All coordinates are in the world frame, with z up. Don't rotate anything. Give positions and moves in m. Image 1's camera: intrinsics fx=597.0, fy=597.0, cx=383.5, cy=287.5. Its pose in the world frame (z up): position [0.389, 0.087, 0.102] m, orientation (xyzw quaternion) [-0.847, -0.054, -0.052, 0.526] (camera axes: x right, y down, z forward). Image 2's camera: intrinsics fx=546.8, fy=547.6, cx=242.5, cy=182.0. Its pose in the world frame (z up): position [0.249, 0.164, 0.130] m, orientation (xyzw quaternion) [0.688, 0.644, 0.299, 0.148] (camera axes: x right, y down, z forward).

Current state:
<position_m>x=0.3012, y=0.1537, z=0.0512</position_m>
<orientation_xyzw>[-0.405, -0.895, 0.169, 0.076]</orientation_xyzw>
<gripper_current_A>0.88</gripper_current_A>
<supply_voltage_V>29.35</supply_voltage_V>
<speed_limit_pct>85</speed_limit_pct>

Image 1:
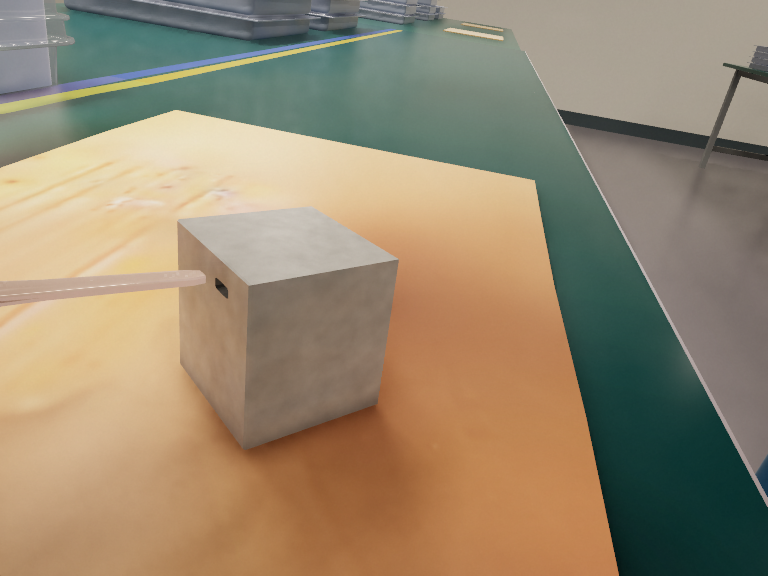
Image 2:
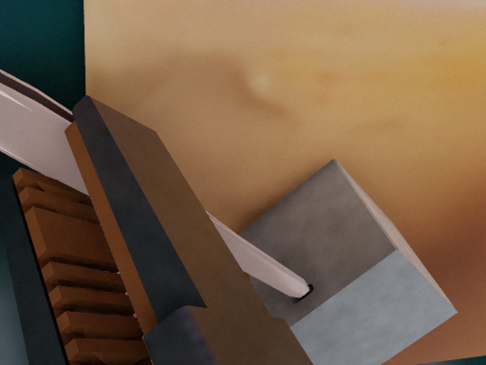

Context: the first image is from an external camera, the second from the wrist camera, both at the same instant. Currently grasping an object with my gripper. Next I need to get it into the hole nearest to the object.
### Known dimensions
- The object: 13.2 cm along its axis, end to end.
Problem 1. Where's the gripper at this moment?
x=0.3012, y=0.1537, z=0.0512

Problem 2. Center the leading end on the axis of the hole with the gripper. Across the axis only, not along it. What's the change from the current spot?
x=0.0011, y=-0.0013, z=-0.0026
